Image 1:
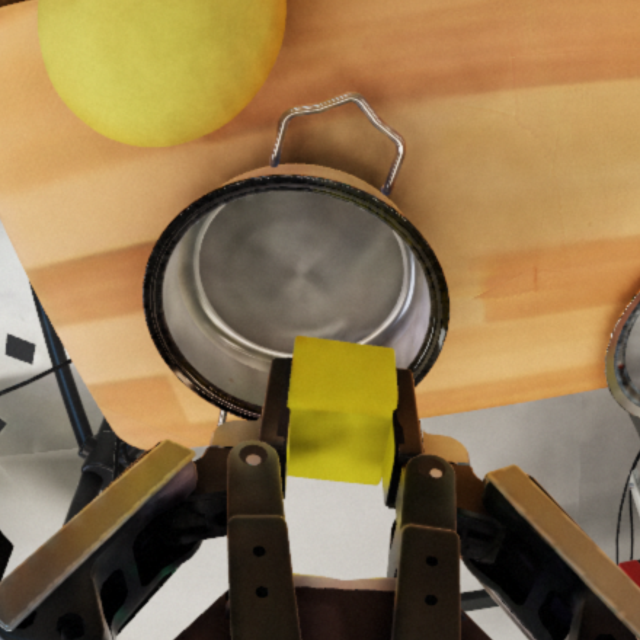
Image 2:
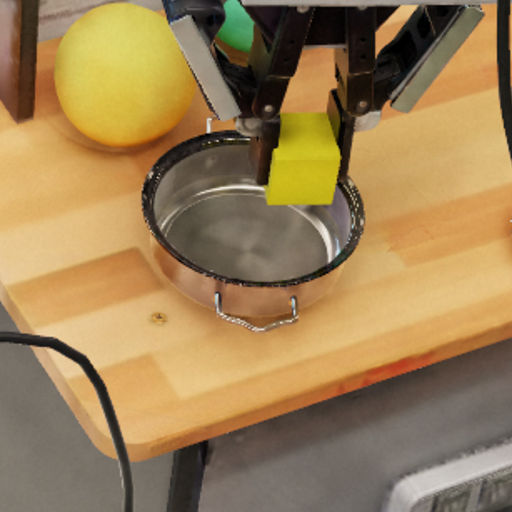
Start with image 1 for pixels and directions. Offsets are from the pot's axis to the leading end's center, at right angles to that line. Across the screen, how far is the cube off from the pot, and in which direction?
15 mm to the right

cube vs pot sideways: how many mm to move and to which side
15 mm, left

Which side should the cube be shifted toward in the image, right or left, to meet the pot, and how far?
Left, 15 mm

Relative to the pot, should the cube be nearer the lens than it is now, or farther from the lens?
Nearer

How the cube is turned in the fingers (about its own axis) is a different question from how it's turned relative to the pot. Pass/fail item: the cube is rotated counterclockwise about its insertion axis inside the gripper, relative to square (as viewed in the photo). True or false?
False
